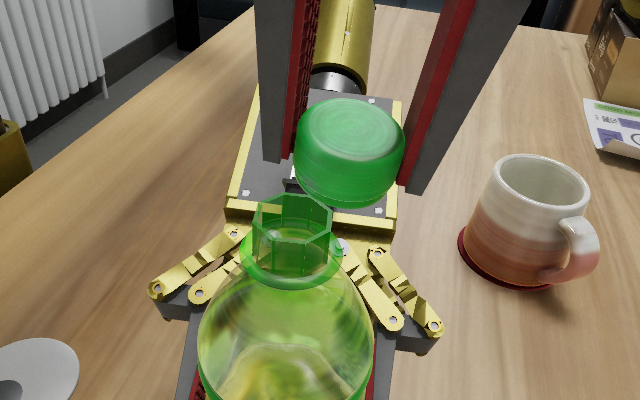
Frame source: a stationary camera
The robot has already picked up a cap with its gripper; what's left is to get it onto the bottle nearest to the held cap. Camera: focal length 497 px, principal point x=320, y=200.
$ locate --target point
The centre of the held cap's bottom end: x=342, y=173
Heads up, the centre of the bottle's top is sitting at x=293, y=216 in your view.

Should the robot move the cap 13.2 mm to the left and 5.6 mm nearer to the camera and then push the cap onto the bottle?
No. Tilt the cap's upper end 4° to the left and 9° further from the camera, pivoting on its leading end. Then make that move, and slide it straight on.
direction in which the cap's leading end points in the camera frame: [-0.14, 0.68, 0.72]
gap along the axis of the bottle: 13.0 mm
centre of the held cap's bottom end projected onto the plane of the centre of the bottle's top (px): x=338, y=208
